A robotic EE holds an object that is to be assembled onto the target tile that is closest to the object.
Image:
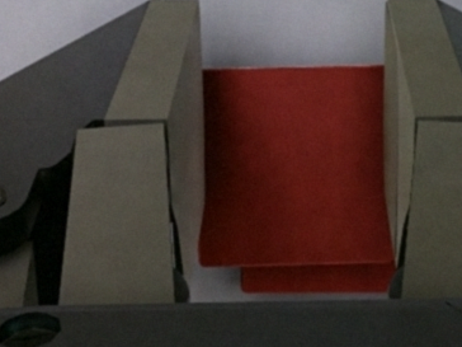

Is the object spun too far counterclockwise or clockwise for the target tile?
Counterclockwise
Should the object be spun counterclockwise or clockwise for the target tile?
Clockwise
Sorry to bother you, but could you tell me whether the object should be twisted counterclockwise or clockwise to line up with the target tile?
Clockwise
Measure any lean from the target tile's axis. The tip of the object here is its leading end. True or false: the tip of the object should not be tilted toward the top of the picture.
True
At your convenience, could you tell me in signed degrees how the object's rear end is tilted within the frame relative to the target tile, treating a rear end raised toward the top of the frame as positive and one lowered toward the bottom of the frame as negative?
-7°
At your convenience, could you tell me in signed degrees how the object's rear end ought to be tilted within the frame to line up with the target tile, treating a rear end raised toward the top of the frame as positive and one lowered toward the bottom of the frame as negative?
+7°
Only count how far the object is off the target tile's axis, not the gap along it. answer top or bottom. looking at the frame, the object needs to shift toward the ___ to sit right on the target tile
bottom
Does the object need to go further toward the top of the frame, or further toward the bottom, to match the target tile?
Further toward the bottom
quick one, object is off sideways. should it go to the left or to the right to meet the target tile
to the right
